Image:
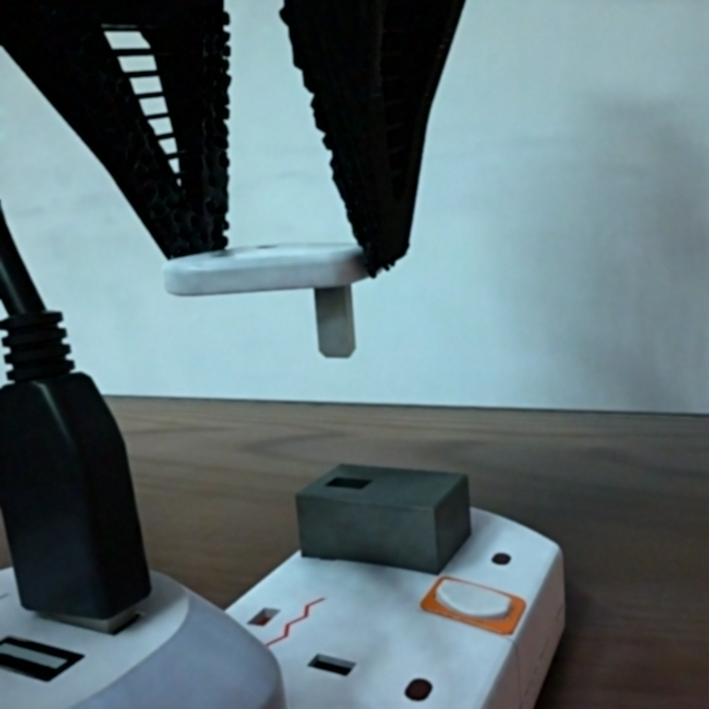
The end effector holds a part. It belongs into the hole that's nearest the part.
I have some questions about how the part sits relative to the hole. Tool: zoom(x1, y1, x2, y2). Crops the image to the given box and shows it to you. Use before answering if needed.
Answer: zoom(110, 160, 530, 580)
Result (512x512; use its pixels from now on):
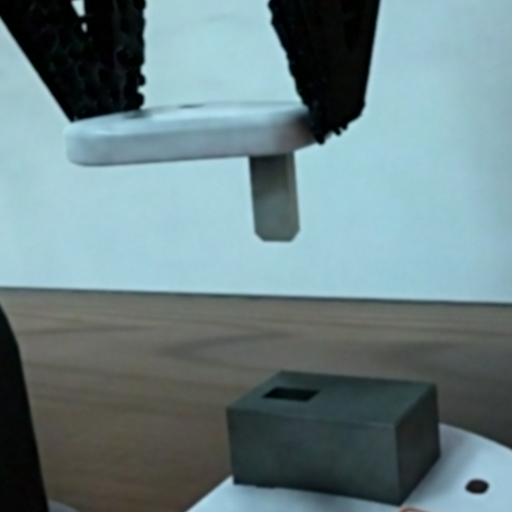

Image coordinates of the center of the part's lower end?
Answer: (278, 240)

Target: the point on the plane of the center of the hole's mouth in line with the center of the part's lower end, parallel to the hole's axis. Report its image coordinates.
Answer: (292, 409)

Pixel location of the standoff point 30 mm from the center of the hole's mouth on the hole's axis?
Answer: (278, 251)

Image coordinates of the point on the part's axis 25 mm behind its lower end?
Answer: (267, 109)

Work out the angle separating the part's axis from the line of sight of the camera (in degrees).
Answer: 77.1°

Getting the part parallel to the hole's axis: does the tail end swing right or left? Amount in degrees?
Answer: left, 0.3°

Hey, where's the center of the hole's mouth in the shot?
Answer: (290, 394)

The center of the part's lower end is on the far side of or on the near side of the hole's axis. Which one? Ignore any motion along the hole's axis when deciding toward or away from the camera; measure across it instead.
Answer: near side

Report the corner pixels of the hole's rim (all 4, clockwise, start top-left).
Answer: (260, 397), (275, 386), (321, 390), (306, 402)

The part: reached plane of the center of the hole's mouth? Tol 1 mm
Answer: no

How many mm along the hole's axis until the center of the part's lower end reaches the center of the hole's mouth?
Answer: 33.8 mm

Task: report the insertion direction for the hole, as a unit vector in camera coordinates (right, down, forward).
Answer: [0.08, 0.98, 0.16]

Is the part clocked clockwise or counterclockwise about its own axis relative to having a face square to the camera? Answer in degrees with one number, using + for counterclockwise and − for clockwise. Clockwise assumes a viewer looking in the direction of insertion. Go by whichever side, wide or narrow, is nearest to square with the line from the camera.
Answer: -26.2

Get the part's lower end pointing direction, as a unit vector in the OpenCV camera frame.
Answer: [0.07, 0.97, 0.22]

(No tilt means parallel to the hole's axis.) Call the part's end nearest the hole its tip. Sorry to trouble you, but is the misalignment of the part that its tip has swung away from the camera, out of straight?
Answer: Yes

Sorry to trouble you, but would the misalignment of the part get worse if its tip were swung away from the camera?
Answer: Yes

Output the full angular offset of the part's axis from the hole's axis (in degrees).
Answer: 3.5°
